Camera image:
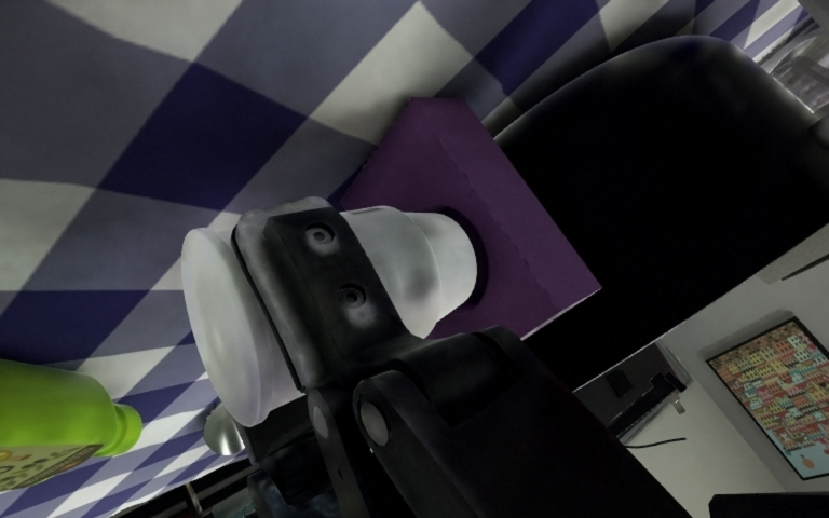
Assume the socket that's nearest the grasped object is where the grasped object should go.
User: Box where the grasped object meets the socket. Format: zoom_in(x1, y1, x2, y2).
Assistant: zoom_in(200, 18, 700, 518)
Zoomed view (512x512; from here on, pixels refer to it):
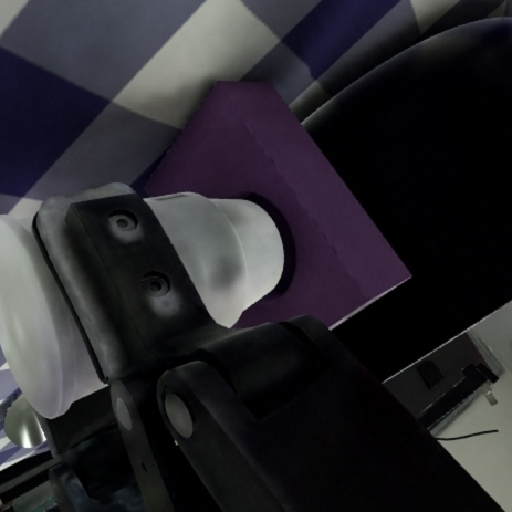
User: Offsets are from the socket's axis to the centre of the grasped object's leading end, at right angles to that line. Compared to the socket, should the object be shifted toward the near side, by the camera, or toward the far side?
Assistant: Toward the far side, 10.2 mm.
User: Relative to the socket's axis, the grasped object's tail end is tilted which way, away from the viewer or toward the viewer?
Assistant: away
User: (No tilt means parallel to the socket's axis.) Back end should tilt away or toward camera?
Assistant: toward
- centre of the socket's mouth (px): (247, 249)
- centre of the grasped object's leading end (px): (253, 246)
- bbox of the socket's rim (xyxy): [205, 191, 296, 305]
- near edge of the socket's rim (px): (292, 235)
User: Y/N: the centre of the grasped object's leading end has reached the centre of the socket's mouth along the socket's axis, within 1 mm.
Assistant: no
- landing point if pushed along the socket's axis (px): (270, 240)
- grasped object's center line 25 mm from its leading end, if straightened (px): (193, 265)
